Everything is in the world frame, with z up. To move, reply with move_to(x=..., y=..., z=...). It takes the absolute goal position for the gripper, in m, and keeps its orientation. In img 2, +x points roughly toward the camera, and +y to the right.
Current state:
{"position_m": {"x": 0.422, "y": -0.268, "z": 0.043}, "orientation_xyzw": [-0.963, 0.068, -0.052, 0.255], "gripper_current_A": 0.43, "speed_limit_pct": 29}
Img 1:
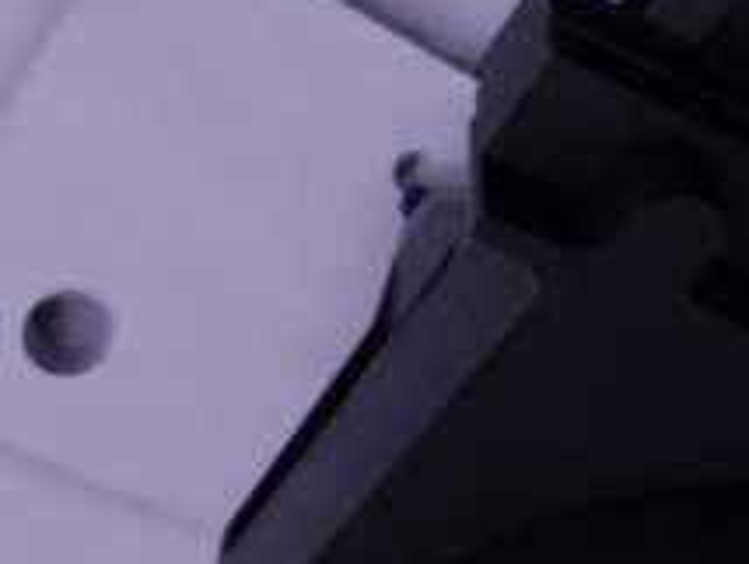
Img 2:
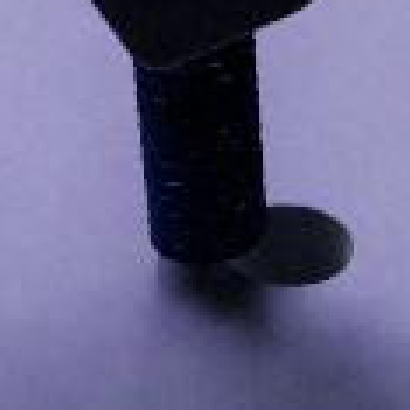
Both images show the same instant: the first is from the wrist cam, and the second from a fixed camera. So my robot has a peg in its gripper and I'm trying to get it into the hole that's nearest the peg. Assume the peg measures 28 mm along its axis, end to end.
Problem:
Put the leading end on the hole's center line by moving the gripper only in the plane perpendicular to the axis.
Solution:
move_to(x=0.420, y=-0.262, z=0.043)
